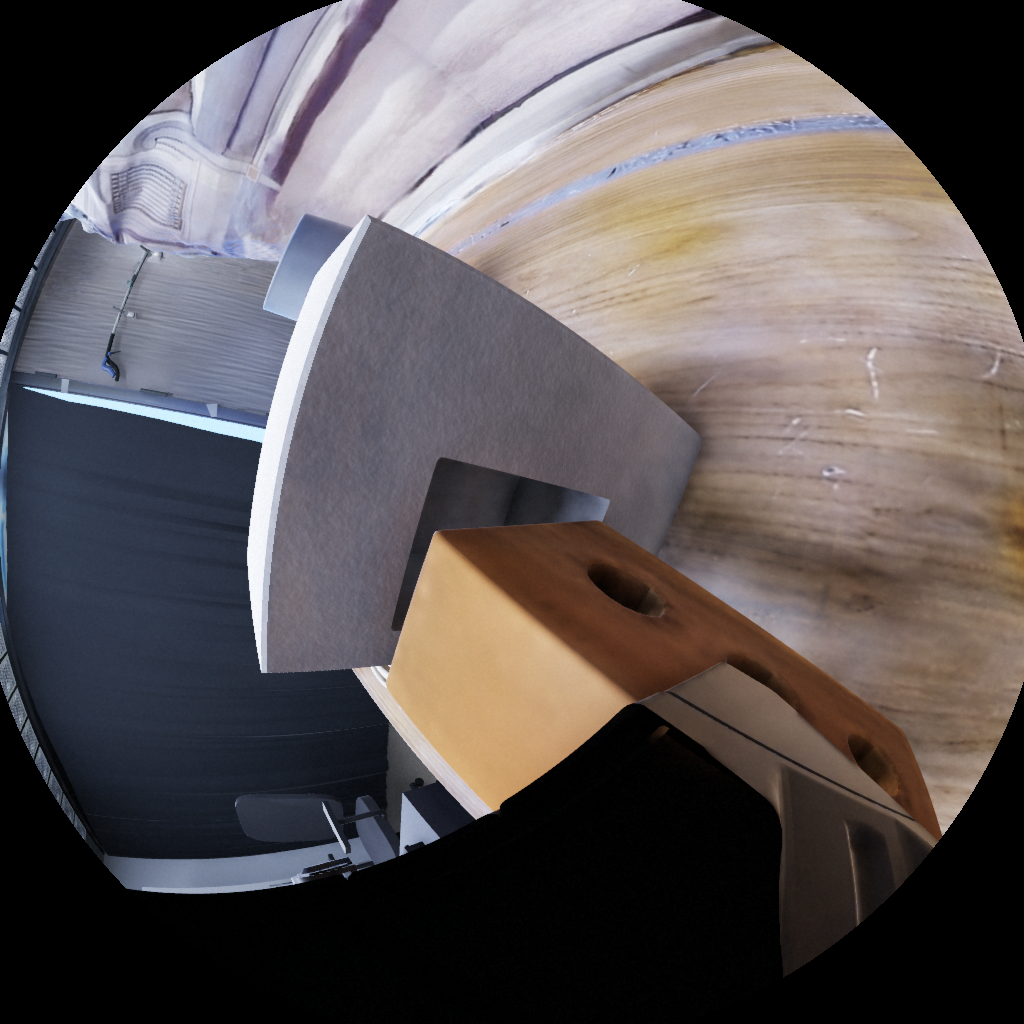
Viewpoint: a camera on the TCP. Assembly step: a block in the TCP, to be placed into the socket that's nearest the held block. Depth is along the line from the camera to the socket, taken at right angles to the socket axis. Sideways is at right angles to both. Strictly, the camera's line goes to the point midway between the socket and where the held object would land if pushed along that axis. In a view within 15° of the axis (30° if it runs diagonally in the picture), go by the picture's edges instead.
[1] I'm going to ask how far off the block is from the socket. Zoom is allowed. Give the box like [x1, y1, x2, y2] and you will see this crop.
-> [140, 390, 650, 900]
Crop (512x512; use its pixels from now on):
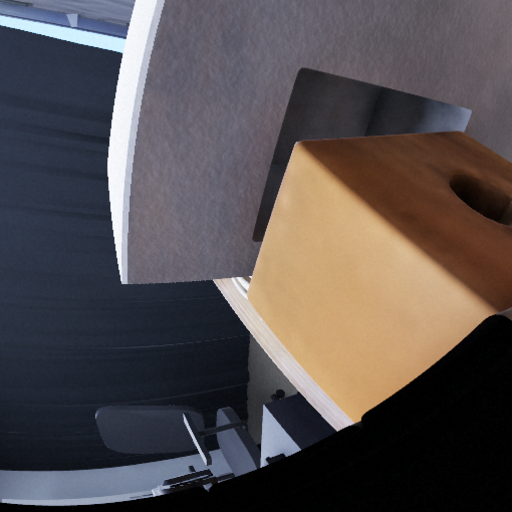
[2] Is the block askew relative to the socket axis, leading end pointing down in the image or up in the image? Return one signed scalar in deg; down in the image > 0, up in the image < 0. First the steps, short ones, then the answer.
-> Leading end at (367, 202)
30 mm back along its center line: (481, 296)
If it were straight, that would be at (478, 290)
The difference has a component of 4.8 px down in the image
At about 5.77 px/mm, that's 4.8 / 5.77 = 0.8 mm
Its tail end leans asin(0.8 / 30) = 2° that way, so its leading end points up in the image
Answer: -2
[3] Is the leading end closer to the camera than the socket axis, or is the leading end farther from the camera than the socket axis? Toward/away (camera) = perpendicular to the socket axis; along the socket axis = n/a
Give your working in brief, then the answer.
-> Leading end at (367, 202), socket at (379, 167)
Gap along the axis ≈ 9.2 mm
Pushed straight in, it lands at (343, 181)
Its miss has a component of 20.1 px closer to the camera
Scale that way ≈ 2.86 px/mm
Offset = 20.1 / 2.86 = 7.0 mm
Answer: Closer
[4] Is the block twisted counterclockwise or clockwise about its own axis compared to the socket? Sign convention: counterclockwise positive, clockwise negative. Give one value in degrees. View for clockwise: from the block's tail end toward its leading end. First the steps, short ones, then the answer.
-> Across its leading end, its midline runs from (340, 259) to (400, 132)
Matched to the socket, that would run from (338, 259) to (403, 132)
So it's rolled about 3° counterclockwise
Answer: 3
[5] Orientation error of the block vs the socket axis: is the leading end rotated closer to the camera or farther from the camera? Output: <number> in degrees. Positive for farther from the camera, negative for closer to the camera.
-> -13
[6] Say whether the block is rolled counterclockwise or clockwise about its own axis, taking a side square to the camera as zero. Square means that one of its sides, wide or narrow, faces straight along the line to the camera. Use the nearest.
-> Counterclockwise
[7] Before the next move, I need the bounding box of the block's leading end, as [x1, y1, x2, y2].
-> [242, 129, 459, 294]
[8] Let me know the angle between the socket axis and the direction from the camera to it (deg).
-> 50 deg
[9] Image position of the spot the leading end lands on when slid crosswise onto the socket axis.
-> (405, 185)
